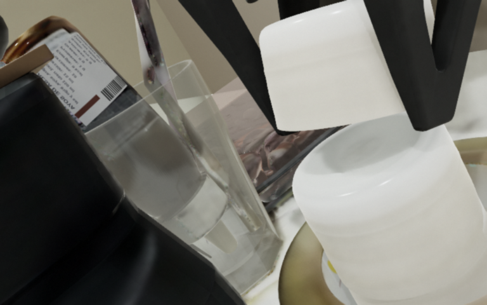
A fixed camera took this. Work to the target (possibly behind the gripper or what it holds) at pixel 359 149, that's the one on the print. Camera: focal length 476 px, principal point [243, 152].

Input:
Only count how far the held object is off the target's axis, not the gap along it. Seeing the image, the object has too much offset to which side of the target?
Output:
The right
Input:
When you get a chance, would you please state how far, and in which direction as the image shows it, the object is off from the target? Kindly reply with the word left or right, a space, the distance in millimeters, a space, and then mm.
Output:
right 5 mm
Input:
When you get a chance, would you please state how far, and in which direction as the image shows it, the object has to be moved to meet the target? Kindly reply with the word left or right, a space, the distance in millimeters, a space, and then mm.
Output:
left 5 mm
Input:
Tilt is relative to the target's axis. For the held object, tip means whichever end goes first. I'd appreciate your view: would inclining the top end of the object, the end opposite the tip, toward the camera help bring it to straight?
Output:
Yes
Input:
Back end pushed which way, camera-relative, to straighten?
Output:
Toward the camera.
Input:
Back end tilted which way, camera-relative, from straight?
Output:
Away from the camera.
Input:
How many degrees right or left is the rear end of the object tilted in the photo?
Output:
15° right.
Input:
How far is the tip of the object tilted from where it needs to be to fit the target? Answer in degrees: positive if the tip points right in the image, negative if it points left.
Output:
-15°
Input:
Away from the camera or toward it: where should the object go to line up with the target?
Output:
Toward it
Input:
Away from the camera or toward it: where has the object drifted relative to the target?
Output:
Away from it
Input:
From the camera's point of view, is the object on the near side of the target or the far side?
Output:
The far side.
